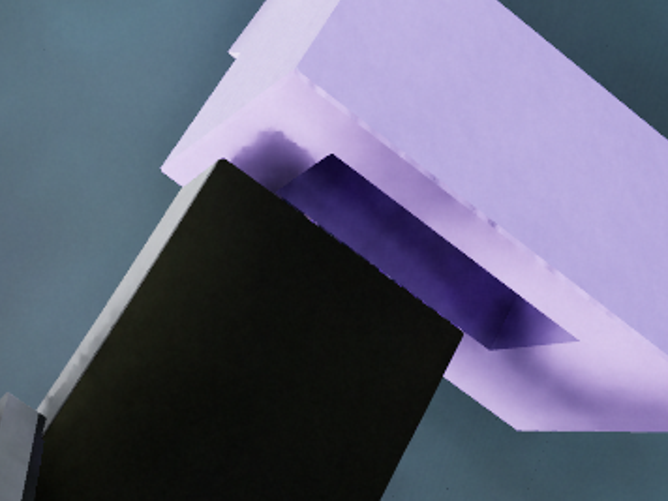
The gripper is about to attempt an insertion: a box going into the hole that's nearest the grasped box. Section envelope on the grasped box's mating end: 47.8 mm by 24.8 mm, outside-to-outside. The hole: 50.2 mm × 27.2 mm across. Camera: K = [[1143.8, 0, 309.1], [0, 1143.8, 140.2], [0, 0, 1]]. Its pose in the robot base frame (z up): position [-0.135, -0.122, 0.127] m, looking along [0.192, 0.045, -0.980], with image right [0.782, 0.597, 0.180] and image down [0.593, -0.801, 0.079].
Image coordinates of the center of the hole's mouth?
(418, 260)

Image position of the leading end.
(316, 253)

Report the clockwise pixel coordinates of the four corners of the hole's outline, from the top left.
(268, 186), (332, 153), (580, 341), (489, 350)

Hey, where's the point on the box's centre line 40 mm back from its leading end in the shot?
(183, 475)

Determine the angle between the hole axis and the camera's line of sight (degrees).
68.8°

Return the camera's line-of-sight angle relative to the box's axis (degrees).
73.7°

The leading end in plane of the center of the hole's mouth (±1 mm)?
No

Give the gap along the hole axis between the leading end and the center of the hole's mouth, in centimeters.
0.8 cm

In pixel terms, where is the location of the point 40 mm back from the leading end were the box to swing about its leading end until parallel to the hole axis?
(184, 474)

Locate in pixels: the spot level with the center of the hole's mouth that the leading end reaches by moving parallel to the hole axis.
(340, 213)

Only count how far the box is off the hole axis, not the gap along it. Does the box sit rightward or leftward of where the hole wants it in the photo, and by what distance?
Leftward, 15 mm

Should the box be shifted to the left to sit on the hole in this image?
No

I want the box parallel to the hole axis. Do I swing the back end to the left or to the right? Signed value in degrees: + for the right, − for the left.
0.1

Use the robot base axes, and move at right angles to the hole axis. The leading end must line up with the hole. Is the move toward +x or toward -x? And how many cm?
+x, 1.4 cm

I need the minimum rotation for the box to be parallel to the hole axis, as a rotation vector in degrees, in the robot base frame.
[-3, 0, -1]

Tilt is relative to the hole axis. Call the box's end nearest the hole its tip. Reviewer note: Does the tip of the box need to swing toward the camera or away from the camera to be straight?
The tip needs to swing 2.7° away from the camera.

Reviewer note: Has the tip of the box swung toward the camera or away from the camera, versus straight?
The tip has swung 2.7° toward the camera.

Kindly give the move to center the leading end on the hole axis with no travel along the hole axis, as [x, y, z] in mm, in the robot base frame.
[14.5, 1.3, 3.3]

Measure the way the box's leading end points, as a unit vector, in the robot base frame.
[-0.01, 0.95, -0.32]

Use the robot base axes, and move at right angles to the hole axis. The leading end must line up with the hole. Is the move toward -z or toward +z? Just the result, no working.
+z

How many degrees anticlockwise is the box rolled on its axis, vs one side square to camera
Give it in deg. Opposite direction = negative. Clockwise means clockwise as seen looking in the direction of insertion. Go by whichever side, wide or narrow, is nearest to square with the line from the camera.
-16.6

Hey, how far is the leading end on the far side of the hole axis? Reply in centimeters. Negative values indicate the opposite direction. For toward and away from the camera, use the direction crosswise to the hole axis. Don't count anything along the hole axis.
-0.1
